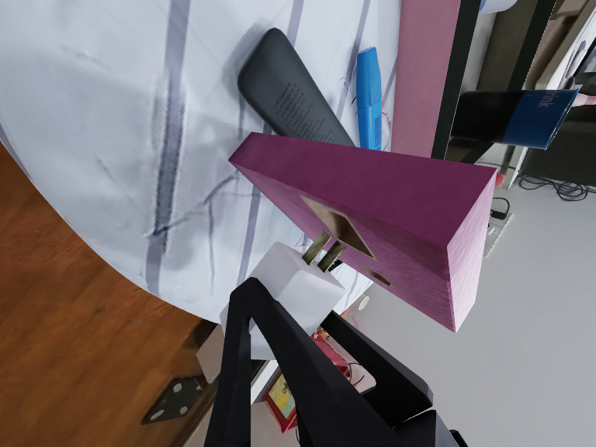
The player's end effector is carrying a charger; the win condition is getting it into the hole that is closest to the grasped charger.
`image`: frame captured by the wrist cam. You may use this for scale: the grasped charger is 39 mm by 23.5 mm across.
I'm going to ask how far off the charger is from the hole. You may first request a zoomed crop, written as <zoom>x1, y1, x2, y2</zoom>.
<zoom>180, 150, 460, 430</zoom>
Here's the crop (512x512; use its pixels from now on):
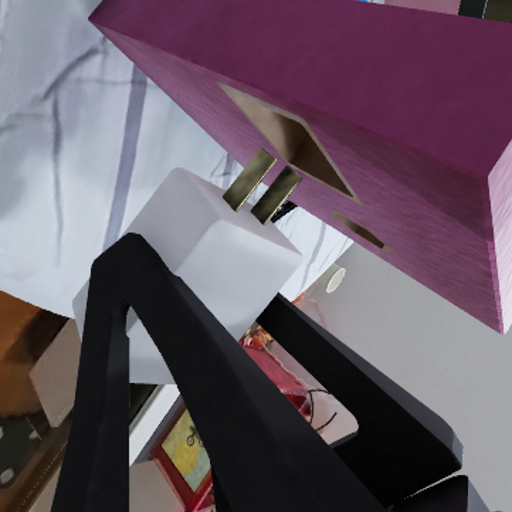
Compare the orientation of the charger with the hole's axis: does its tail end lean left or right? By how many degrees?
Left, 2 deg
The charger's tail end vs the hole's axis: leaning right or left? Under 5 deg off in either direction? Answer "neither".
neither
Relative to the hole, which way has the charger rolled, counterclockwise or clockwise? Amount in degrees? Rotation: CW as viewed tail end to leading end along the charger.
Counterclockwise, 5 deg
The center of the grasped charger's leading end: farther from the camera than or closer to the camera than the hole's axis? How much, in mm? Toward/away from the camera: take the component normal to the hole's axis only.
Farther, 2.5 mm
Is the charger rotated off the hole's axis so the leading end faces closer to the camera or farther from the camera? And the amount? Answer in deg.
Closer, 12 deg
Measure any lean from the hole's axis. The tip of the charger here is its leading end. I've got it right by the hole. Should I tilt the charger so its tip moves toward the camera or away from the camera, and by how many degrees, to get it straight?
Tip away from the camera, 12°
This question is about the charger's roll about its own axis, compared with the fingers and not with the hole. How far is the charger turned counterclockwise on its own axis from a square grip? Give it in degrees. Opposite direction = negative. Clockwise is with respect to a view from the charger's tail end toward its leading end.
14
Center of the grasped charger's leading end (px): (282, 162)
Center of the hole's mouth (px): (294, 147)
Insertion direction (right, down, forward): [0.60, -0.79, 0.12]
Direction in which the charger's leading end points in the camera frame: [0.61, -0.79, -0.09]
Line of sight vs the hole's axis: 78 deg
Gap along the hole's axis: 4.5 mm
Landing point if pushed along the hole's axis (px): (292, 148)
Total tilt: 12 deg
